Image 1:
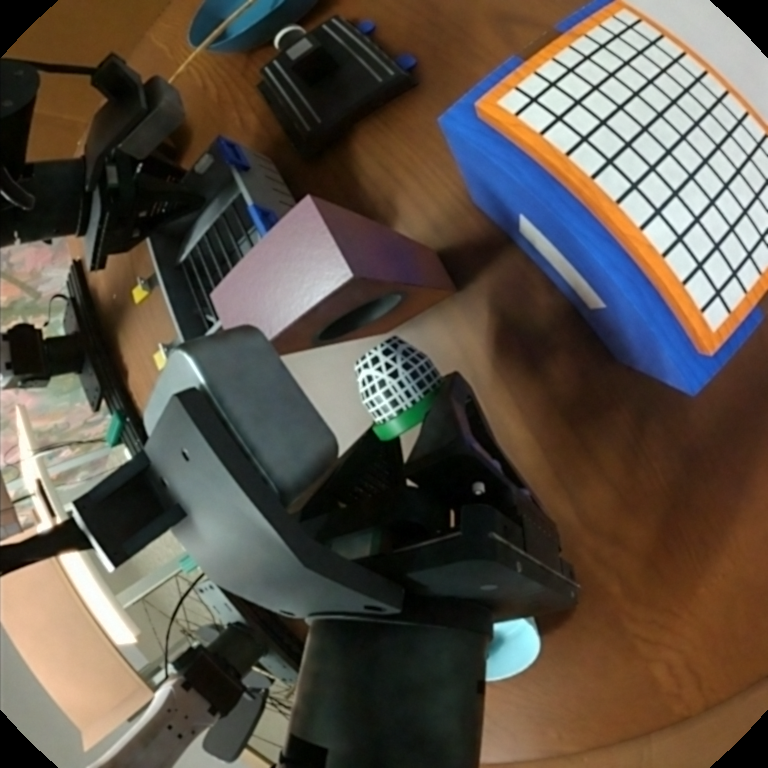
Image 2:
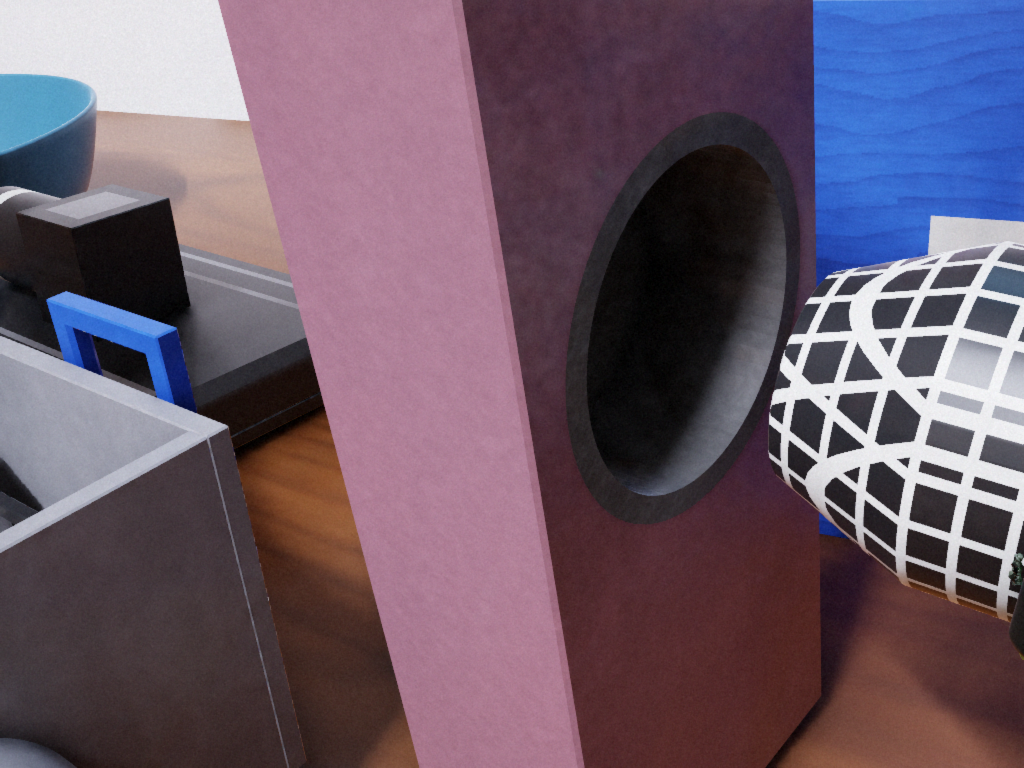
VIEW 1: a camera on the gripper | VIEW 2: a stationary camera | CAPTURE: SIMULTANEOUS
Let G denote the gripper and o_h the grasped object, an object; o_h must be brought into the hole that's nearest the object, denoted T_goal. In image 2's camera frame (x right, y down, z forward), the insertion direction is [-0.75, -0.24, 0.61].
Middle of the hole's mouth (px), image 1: (359, 318)
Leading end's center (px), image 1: (374, 349)
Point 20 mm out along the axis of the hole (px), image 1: (378, 355)
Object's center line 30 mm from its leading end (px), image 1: (410, 400)
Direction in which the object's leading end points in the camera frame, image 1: [-0.57, -0.82, -0.02]
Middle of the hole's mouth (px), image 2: (696, 325)
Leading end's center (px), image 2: (811, 375)
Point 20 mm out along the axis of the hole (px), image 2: (845, 361)
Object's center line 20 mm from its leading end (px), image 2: (988, 424)
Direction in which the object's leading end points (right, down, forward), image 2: [-0.82, -0.26, 0.50]
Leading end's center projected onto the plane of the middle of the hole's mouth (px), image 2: (690, 344)
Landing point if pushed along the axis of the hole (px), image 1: (359, 319)
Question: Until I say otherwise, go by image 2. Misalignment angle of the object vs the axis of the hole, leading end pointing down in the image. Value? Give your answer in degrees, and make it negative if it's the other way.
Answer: -1
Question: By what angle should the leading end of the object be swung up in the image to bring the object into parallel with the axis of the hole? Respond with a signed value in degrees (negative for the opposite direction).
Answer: -1
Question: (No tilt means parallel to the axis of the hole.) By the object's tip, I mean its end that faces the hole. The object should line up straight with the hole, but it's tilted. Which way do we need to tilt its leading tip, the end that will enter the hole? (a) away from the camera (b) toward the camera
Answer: a
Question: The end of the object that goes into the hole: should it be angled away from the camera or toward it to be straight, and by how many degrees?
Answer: Away from the camera, 8°
